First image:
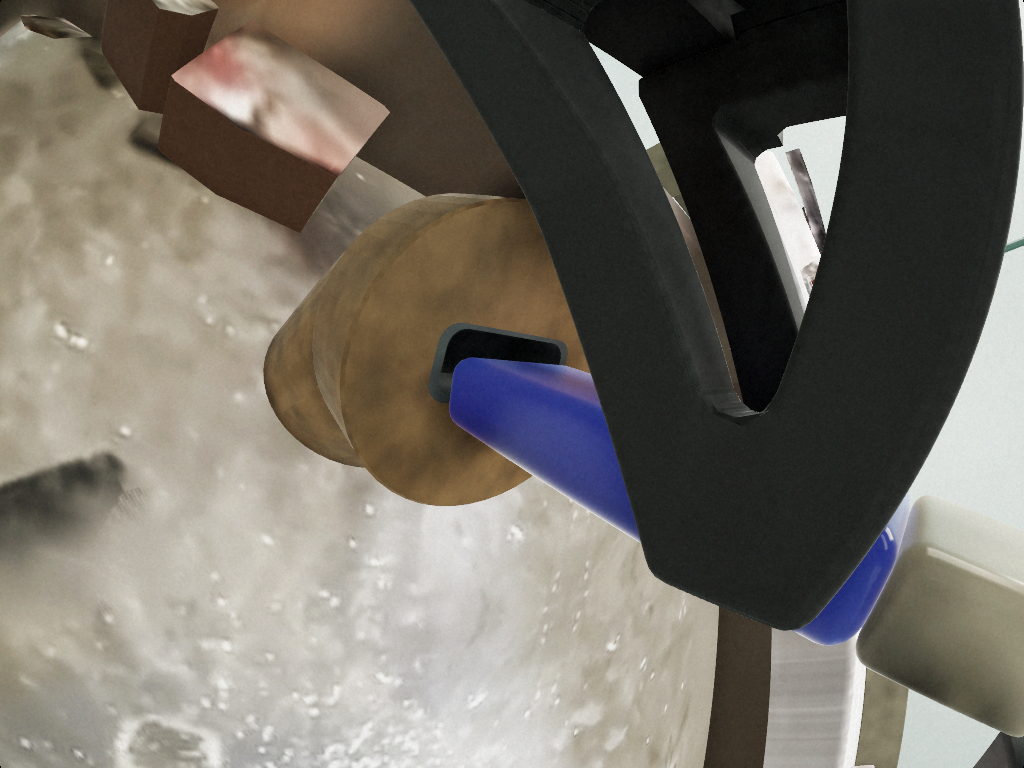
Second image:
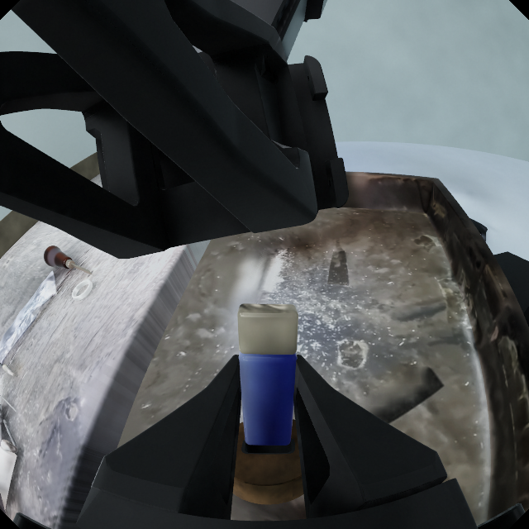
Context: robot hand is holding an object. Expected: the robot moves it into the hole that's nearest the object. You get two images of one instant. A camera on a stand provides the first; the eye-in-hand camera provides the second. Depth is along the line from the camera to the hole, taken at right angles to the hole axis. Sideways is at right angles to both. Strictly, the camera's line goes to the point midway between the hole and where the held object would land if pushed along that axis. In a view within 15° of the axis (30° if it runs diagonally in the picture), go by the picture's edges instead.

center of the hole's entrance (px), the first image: (505, 369)
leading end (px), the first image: (508, 390)
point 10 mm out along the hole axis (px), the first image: (543, 392)
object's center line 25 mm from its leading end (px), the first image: (617, 440)
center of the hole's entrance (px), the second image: (268, 445)
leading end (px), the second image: (267, 440)
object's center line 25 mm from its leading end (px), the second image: (268, 409)
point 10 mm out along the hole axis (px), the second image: (267, 433)
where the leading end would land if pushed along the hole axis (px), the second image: (267, 442)
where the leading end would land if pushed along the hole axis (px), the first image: (501, 385)
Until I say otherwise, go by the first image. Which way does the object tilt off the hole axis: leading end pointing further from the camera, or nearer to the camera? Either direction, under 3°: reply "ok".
further
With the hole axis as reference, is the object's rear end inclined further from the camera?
no
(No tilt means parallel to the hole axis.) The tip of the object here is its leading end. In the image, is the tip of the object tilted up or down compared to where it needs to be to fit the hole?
down
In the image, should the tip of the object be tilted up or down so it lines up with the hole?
up
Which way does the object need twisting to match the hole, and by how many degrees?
Clockwise, 3°
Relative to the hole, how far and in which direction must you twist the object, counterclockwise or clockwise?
Twist it 3° clockwise.
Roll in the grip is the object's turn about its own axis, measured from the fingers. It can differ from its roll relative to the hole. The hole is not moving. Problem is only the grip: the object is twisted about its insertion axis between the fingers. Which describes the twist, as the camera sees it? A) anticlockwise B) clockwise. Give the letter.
B
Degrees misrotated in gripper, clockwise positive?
+2°
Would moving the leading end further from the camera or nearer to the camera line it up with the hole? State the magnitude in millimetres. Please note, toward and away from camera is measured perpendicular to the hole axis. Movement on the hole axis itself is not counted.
1 mm nearer
